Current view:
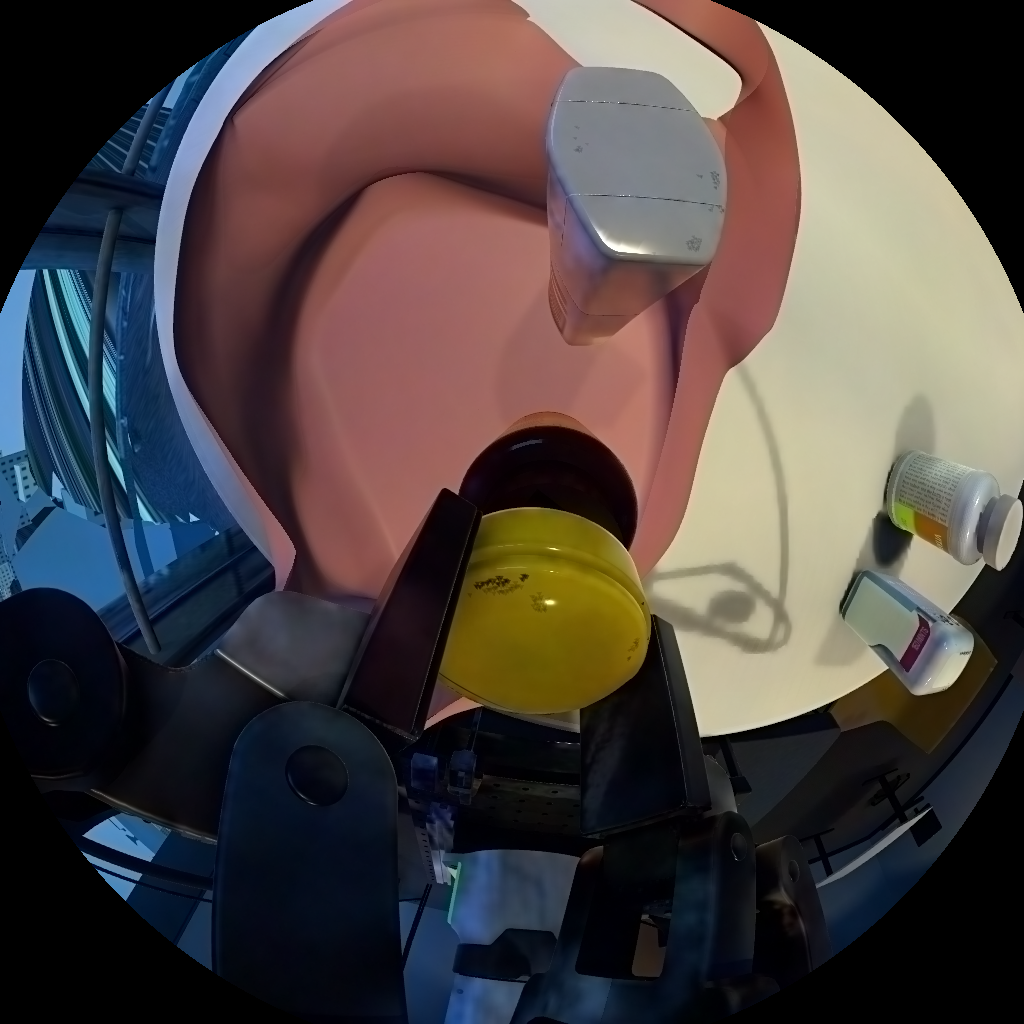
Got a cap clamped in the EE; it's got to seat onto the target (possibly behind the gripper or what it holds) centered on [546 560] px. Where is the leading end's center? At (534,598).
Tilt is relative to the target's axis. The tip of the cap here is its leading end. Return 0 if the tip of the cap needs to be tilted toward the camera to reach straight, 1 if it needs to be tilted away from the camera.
1

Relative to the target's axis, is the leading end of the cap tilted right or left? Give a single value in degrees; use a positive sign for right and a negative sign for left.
+0.4

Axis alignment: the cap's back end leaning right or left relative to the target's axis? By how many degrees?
Left, 0.4°

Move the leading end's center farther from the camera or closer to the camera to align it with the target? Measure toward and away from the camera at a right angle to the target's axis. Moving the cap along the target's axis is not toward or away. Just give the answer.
Closer

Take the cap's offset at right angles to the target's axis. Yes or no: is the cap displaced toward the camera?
No
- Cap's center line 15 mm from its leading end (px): (528,661)
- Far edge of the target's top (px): (542,626)
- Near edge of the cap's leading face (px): (537,507)
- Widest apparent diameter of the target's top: 158 px
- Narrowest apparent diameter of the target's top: 142 px
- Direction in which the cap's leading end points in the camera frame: [0.10, -0.51, 0.86]
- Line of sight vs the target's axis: 25.2°
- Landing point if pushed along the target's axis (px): (535,583)
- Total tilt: 12.6°
